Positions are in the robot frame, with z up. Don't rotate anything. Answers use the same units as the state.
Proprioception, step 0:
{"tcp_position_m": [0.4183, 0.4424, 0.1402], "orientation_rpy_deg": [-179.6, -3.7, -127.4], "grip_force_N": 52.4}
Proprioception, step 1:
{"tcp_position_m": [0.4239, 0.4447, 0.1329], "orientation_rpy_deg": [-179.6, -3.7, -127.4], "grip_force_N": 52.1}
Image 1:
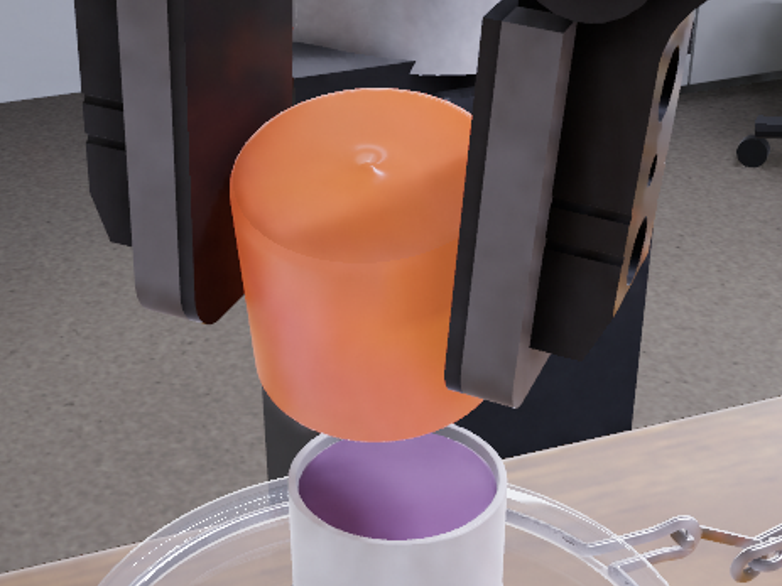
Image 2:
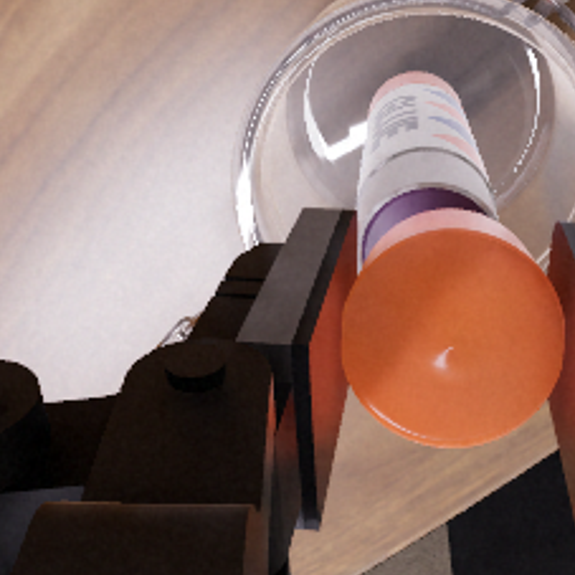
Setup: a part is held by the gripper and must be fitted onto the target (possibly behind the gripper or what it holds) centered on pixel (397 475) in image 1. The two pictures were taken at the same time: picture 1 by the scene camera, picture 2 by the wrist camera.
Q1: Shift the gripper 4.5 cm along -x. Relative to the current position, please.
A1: [-0.0450, 0.0000, 0.0000]
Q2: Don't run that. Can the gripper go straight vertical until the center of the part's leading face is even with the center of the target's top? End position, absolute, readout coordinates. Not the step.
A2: [0.4239, 0.4447, 0.1163]
